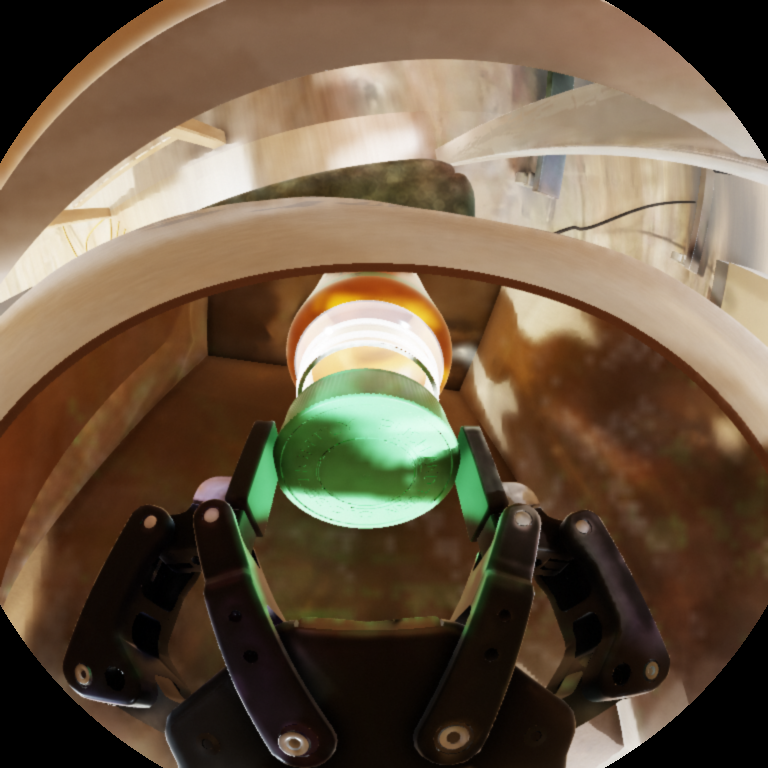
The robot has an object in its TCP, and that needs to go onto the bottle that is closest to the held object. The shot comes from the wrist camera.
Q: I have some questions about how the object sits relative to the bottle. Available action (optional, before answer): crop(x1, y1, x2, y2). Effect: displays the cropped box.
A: crop(200, 300, 470, 570)
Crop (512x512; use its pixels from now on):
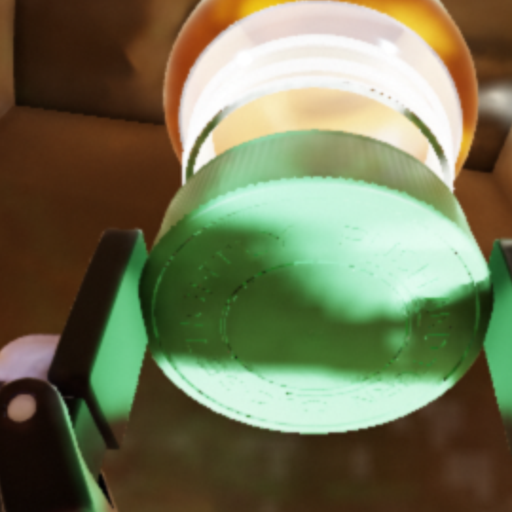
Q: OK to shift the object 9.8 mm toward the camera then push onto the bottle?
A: Not yet. Tilt the object's tail end 3 deg away from the camera, pivoting on its leading end. Then make that move, and push it straight on.
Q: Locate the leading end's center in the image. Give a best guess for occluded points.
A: [314, 271]
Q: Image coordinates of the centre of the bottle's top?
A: [318, 205]
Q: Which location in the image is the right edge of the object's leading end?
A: [468, 269]
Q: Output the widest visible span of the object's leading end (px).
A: 312 px
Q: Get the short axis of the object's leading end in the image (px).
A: 242 px
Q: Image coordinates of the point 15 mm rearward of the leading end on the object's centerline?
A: [315, 319]
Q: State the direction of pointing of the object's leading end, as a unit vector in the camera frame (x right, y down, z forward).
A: [-0.06, -0.49, 0.87]
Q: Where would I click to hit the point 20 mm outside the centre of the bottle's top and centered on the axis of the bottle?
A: [316, 266]
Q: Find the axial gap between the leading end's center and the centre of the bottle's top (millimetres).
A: 10.8 mm
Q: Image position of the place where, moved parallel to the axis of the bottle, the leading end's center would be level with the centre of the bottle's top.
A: [315, 239]
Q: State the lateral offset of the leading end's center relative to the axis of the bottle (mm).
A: 9.8 mm
